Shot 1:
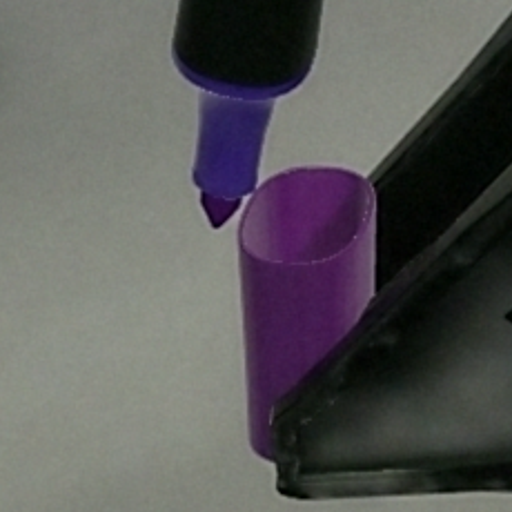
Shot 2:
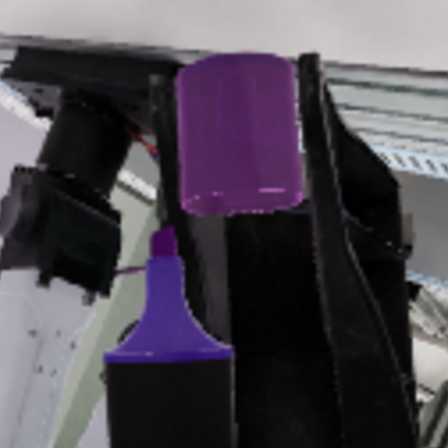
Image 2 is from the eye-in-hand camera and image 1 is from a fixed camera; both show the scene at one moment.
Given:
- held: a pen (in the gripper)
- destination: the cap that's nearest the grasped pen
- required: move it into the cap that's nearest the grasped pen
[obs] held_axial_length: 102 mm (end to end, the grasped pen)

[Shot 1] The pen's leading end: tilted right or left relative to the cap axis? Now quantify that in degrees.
10° left
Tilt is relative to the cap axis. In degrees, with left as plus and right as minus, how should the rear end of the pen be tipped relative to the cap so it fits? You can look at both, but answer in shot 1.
+10°
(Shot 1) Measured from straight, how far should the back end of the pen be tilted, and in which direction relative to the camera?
3°, away from the camera
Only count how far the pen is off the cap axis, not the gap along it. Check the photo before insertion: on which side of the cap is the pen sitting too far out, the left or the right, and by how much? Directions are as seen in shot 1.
The left, 11.3 mm
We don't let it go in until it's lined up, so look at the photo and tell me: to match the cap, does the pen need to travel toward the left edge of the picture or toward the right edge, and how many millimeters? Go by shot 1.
Toward the right edge, 11.3 mm
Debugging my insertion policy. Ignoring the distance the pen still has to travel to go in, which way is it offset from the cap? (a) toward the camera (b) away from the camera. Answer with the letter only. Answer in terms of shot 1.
a
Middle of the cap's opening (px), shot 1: [306, 214]
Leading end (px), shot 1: [216, 229]
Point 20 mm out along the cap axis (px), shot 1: [302, 70]
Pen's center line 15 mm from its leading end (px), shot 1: [232, 123]
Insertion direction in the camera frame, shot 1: [-0.01, 0.85, 0.52]
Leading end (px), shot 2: [162, 225]
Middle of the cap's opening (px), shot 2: [242, 202]
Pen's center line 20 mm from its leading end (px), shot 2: [166, 321]
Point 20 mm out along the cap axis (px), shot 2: [247, 292]
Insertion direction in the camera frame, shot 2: [-0.05, -0.99, 0.09]
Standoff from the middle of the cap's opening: 6.2 mm
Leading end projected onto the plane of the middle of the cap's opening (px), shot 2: [161, 196]
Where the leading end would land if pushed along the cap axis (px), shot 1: [218, 273]
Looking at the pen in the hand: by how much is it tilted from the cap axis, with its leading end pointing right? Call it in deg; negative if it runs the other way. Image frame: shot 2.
+1
